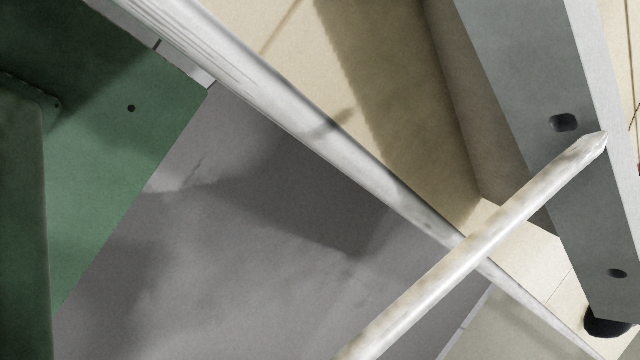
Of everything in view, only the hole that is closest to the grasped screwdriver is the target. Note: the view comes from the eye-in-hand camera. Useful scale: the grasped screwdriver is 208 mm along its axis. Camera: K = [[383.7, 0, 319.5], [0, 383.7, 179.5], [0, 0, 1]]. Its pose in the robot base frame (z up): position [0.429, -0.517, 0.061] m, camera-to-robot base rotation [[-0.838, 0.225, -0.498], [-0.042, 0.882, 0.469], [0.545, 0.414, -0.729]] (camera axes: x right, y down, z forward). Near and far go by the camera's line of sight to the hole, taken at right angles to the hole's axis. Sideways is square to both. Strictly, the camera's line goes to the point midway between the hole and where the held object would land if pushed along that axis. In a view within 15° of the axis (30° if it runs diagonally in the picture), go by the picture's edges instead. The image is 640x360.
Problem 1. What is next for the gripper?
Tilt the grasped screwdriver's back end 27° right, pivoting on its leading end. Shift the grasped screwdriver 9.0 mm left and 2.0 mm away from the camera. Then slide it straight in.
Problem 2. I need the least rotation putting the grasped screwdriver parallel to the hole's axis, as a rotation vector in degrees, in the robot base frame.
[12, -24, 2]
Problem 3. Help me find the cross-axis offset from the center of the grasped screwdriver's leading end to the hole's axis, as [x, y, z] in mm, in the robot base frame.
[2.5, 3.3, -8.3]
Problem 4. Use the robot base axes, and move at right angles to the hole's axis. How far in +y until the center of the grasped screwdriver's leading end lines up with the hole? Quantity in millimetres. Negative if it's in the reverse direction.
3.3
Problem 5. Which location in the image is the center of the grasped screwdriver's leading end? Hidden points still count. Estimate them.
(605,132)
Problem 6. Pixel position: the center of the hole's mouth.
(563,123)
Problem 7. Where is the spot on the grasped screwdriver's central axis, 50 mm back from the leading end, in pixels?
(457,265)
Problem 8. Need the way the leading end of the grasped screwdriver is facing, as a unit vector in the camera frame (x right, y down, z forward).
[0.78, -0.59, 0.21]
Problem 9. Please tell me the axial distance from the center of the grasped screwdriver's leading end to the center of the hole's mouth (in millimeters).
4.6 mm
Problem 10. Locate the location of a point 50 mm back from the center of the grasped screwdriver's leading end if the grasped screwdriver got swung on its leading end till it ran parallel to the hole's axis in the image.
(580,328)
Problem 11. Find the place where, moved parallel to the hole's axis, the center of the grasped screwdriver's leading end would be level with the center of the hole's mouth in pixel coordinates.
(607,119)
